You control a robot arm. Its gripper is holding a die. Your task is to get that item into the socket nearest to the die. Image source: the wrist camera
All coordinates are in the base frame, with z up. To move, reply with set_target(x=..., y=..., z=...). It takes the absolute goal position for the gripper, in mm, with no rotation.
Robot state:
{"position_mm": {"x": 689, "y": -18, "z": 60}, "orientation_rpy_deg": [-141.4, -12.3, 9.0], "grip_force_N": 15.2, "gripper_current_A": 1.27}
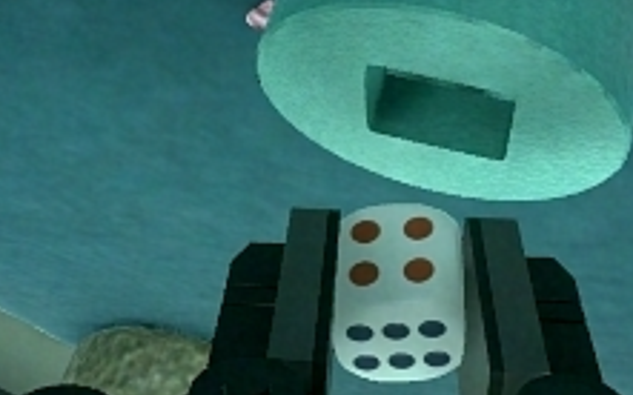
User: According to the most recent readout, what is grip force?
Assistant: 15.2 N
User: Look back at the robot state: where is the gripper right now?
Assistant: {"x": 689, "y": -18, "z": 60}
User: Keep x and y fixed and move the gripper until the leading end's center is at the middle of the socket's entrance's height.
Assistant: set_target(x=689, y=-18, z=38)
